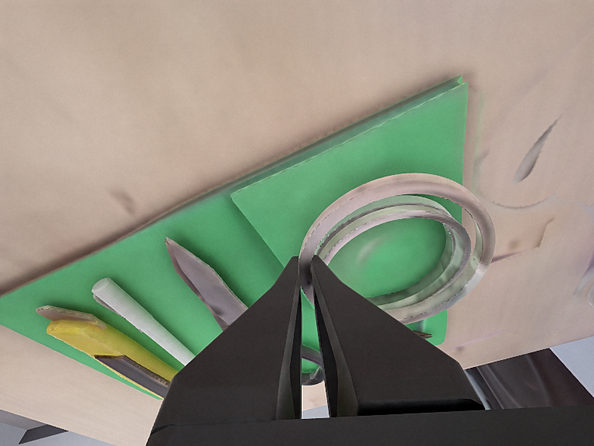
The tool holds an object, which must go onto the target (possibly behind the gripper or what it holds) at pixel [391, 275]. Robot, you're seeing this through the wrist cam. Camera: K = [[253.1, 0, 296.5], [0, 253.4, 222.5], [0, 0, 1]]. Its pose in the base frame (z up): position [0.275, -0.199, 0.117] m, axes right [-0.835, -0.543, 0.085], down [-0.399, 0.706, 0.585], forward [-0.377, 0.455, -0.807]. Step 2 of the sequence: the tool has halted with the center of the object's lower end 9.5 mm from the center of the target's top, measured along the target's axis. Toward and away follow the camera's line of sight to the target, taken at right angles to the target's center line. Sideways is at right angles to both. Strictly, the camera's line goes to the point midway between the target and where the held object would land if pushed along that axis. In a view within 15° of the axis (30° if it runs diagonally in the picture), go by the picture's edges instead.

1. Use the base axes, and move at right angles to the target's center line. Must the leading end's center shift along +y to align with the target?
yes
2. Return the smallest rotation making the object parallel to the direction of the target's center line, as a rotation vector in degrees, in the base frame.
[-1, -4, 0]
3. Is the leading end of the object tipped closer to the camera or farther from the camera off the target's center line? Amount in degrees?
3 degrees farther
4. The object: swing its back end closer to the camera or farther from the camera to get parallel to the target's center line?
farther
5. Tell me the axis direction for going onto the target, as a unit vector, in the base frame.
[0.00, 0.00, -1.00]
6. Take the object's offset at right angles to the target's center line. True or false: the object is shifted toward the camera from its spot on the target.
True
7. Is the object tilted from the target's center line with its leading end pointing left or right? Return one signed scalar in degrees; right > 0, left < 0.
1
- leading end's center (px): (391, 260)
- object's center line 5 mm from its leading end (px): (395, 267)
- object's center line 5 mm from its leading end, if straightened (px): (396, 268)
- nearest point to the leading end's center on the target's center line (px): (398, 289)
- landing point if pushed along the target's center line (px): (384, 247)
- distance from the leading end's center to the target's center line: 2.30 cm
